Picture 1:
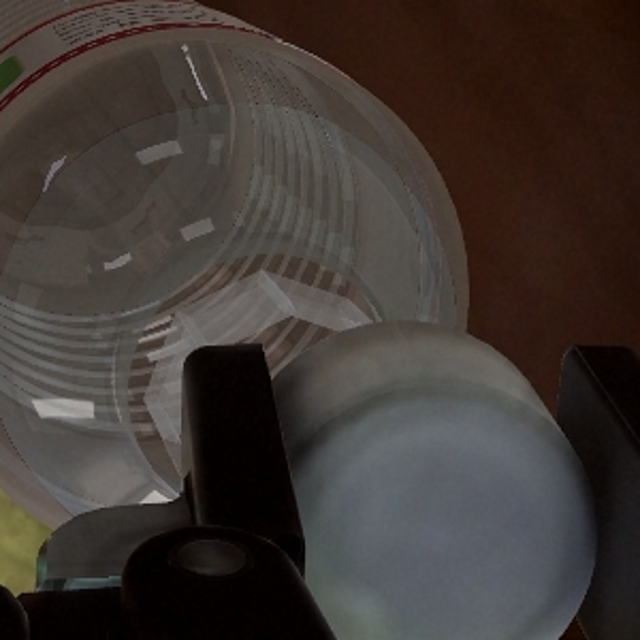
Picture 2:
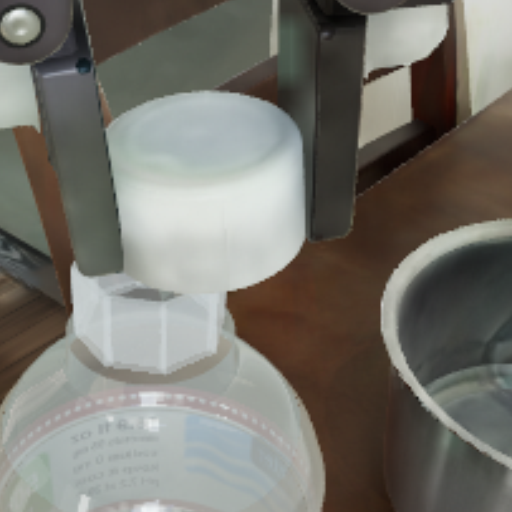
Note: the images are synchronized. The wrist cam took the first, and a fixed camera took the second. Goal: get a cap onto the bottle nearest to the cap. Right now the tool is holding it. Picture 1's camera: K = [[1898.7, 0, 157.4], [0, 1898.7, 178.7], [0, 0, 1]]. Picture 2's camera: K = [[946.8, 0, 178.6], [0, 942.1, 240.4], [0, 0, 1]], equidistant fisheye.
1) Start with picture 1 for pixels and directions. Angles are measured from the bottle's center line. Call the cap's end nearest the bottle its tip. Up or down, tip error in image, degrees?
Up 2°
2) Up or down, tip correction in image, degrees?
Down 2°
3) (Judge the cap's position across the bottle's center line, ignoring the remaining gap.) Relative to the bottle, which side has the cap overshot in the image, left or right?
Right
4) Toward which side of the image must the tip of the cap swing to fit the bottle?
Left
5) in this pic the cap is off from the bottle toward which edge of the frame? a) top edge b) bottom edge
b
